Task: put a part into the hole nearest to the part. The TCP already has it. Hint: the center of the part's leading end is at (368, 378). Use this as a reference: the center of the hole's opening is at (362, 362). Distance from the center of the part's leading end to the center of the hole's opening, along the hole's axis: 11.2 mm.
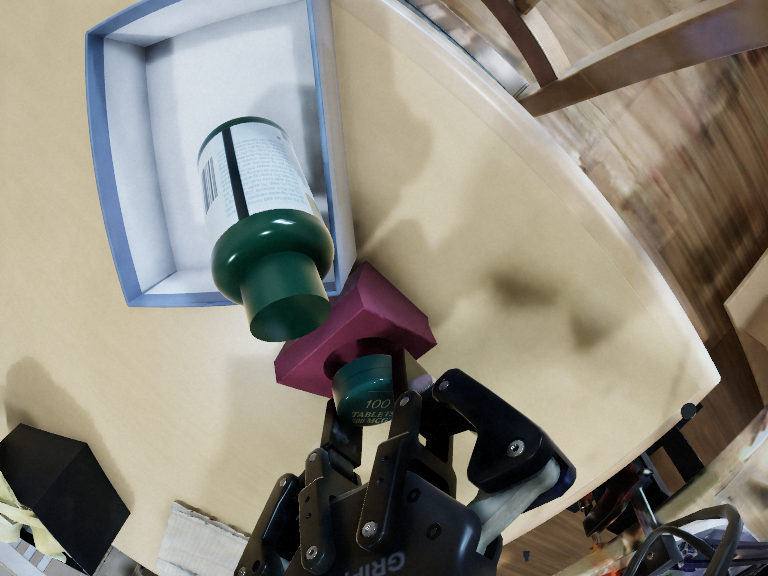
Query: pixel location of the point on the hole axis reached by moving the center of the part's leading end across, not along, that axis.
(367, 379)
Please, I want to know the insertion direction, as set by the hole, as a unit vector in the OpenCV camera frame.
[-0.27, -0.68, 0.68]
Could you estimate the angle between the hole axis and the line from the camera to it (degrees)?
57
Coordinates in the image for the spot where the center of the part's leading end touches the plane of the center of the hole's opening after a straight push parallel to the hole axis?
(363, 361)
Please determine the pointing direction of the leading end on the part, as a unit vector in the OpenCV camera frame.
[-0.28, -0.62, 0.74]
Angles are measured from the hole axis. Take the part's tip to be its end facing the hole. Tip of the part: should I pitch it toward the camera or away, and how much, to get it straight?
Toward, 5°
